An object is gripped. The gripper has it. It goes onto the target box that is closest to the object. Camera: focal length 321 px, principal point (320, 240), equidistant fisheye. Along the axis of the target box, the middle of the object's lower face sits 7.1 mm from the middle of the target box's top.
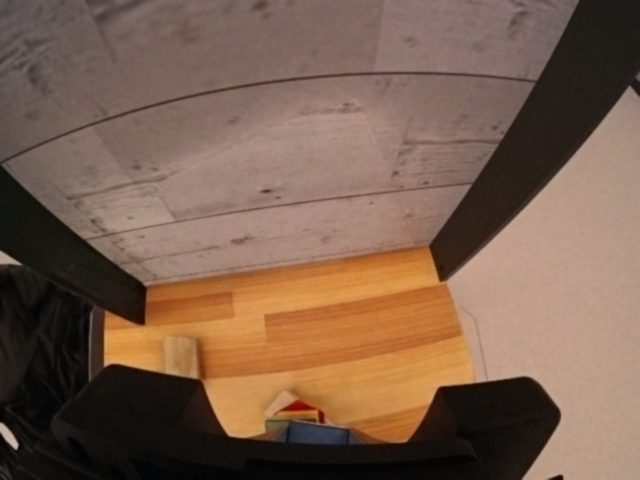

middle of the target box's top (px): (291, 443)
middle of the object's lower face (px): (315, 449)
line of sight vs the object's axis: 6°
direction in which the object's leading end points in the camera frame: [-0.01, 0.52, 0.86]
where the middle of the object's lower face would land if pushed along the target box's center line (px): (315, 447)
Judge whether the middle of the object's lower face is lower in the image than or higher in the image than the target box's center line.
lower
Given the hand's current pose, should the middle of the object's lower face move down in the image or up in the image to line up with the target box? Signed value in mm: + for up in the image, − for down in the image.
2
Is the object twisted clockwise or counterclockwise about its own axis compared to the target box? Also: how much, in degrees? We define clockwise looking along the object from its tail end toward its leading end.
12° clockwise
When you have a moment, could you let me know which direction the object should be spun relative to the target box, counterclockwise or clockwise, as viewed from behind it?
Counterclockwise
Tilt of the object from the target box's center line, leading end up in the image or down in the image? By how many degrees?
6° down
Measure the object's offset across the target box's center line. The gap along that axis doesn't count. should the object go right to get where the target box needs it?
no
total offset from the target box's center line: 13 mm
